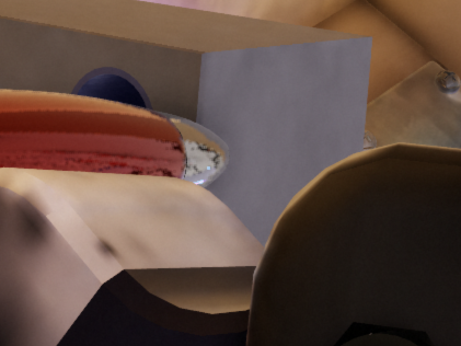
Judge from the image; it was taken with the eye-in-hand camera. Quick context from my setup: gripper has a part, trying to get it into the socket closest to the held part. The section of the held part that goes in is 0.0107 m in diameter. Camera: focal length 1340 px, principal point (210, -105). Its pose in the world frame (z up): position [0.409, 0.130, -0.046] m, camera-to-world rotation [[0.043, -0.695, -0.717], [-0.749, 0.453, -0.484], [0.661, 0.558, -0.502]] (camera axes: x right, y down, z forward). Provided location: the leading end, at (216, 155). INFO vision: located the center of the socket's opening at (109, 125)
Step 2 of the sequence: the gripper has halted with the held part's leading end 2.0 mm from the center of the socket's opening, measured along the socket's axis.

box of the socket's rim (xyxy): [70, 73, 149, 177]
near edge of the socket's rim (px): (149, 117)
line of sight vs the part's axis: 29°
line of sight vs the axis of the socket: 40°
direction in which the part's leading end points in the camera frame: [0.49, 0.14, 0.86]
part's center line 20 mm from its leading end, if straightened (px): (98, 179)
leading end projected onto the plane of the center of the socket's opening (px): (226, 153)
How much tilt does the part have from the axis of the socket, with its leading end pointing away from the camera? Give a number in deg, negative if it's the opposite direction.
7
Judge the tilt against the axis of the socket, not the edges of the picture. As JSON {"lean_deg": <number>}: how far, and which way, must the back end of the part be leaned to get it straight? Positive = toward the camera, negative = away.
{"lean_deg": -7}
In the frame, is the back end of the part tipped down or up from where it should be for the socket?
up
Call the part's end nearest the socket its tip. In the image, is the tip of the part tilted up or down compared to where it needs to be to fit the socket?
down
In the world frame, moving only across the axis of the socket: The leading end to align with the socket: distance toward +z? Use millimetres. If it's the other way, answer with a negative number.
-14.9
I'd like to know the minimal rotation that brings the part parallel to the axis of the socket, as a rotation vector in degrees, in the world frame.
[-2, 1, 8]
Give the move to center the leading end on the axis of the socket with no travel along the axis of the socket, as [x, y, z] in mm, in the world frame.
[-6.8, 4.9, -14.9]
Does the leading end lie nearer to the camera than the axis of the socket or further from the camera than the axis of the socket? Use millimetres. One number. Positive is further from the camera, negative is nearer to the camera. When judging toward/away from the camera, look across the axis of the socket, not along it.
-16.2
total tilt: 8°
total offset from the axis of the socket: 17.1 mm
